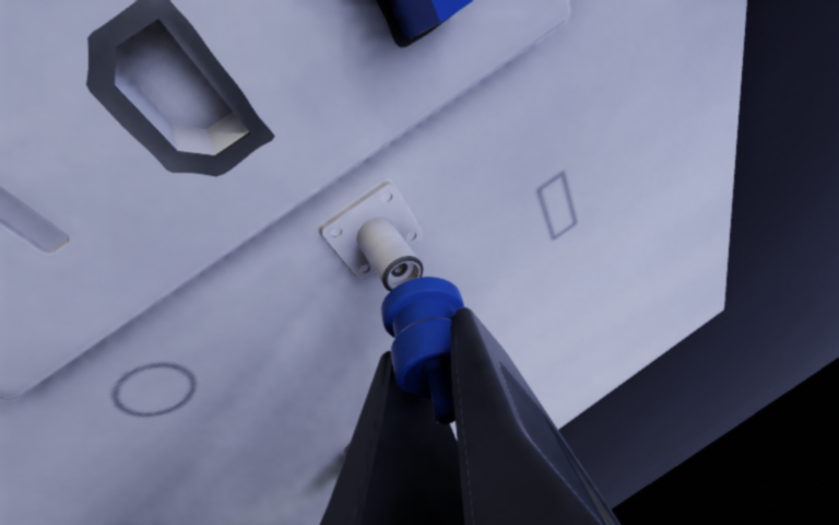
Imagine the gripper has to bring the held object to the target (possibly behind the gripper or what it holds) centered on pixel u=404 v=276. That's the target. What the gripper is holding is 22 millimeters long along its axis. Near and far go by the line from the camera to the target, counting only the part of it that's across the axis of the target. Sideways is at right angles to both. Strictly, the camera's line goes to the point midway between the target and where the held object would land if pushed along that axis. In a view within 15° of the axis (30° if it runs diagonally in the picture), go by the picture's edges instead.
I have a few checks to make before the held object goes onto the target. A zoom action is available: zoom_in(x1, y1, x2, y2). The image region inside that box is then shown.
zoom_in(300, 230, 550, 480)
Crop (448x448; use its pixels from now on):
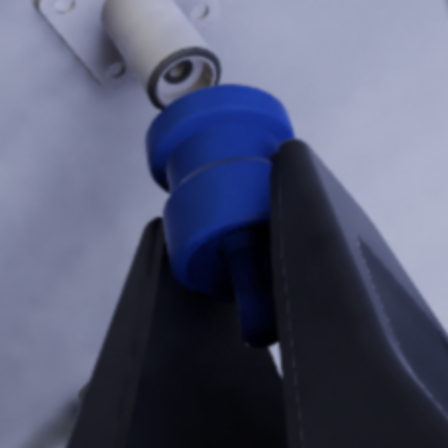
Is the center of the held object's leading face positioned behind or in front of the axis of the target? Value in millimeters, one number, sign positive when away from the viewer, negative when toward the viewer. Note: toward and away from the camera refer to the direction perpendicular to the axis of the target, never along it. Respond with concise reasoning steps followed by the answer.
Leading end at (217, 132), target at (186, 83)
Gap along the axis ≈ 10.1 mm
Pushed straight on, it lands at (175, 72)
Its miss has a component of 14.8 px toward the viewer
Scale that way ≈ 6.86 px/mm
Offset = 14.8 / 6.86 = 2.2 mm
=> -2.2
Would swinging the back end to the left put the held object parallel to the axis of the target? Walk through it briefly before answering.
Leading end at (217, 132)
20 mm back along its center line: (260, 318)
If it were straight, that would be at (324, 287)
The difference has a component of 70.1 px to the left
At about 12.61 px/mm, that's 70.1 / 12.61 = 5.6 mm
Its back end leans asin(5.6 / 20) = 16° that way, so its leading end points to the right
=> no
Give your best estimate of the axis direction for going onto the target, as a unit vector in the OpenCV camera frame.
[-0.42, -0.56, 0.71]
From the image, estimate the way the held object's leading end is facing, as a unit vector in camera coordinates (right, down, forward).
[-0.17, -0.68, 0.71]
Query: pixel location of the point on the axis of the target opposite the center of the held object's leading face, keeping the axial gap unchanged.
(228, 143)
